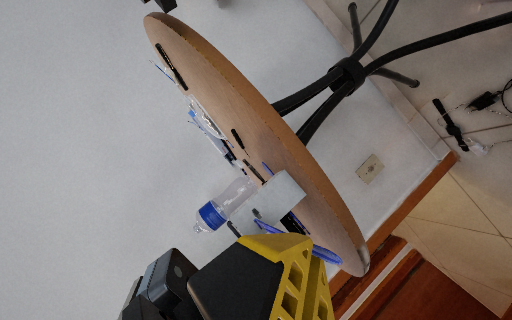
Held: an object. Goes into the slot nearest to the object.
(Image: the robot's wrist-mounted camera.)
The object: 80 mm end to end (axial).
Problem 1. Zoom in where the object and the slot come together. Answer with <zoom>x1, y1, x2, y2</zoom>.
<zoom>210, 170, 310, 270</zoom>
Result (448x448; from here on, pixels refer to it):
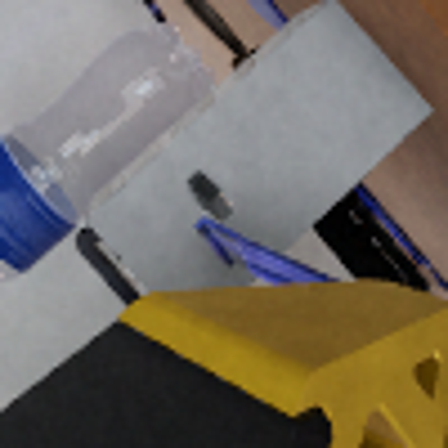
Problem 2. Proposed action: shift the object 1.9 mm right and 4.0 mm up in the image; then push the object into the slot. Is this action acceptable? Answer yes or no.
No. Tilt the object's tail end 27° left and 6° up in the image, pivoting on its leading end. Then make that move, and push it straight in.
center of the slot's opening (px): (209, 196)
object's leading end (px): (213, 240)
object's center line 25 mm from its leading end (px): (291, 277)
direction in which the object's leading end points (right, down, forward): [-0.52, 0.03, 0.85]
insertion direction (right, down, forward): [-0.07, 0.15, 0.99]
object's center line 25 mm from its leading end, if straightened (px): (226, 266)
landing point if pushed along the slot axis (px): (201, 214)
